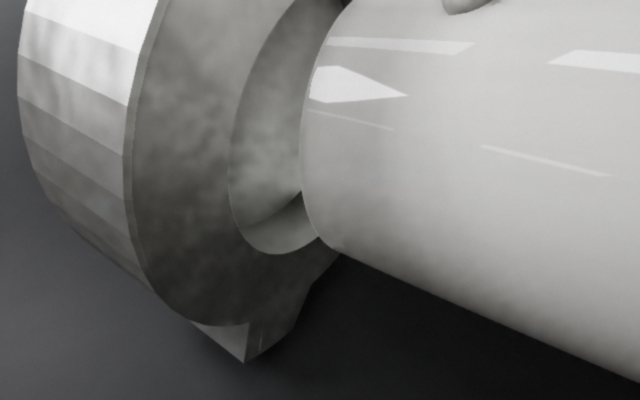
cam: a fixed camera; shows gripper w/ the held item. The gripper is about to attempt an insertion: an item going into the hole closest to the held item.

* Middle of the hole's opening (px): [330, 128]
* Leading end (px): [373, 129]
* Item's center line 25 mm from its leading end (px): [466, 142]
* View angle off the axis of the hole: 60.9°
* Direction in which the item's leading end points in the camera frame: [-0.82, -0.22, 0.53]
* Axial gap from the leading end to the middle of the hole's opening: 10.0 mm
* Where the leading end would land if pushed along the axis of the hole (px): [343, 118]
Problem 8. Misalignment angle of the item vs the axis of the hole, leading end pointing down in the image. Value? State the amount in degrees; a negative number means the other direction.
10.1
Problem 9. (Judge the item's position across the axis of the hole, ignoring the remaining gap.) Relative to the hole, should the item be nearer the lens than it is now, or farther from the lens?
Nearer
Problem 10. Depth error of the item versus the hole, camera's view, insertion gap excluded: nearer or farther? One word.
farther
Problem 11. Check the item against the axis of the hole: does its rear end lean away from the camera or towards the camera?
Towards
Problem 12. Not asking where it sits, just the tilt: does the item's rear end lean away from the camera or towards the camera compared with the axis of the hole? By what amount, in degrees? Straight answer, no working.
4.1° towards
